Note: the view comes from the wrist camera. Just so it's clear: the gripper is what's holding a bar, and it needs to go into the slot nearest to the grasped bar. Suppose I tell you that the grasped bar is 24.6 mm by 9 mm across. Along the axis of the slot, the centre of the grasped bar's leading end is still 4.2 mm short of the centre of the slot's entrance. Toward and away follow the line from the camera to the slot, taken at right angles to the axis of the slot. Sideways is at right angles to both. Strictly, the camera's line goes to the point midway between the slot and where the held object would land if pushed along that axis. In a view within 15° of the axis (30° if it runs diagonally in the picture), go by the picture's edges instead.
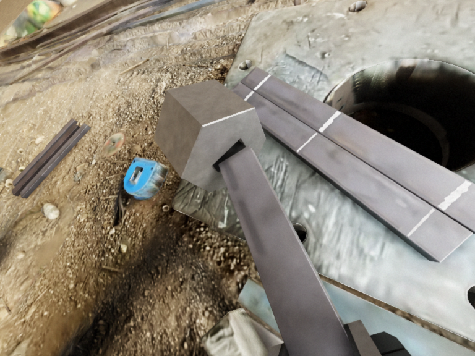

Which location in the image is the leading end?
(235, 157)
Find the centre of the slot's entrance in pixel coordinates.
(229, 156)
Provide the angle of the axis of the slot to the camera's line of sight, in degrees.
55
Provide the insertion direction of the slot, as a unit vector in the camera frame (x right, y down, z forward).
[-0.60, -0.65, 0.47]
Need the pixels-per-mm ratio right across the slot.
1.5
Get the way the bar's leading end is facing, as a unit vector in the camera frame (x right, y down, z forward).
[-0.34, -0.81, 0.49]
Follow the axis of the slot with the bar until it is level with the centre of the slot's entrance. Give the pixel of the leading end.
(232, 153)
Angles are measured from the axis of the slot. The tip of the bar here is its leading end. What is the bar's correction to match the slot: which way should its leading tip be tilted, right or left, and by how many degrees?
Left, 17 degrees
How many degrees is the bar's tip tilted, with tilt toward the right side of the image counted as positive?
17°
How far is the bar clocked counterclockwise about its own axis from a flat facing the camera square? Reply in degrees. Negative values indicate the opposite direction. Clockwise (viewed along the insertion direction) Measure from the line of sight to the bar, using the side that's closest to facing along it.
12
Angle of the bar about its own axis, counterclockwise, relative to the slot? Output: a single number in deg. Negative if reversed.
3
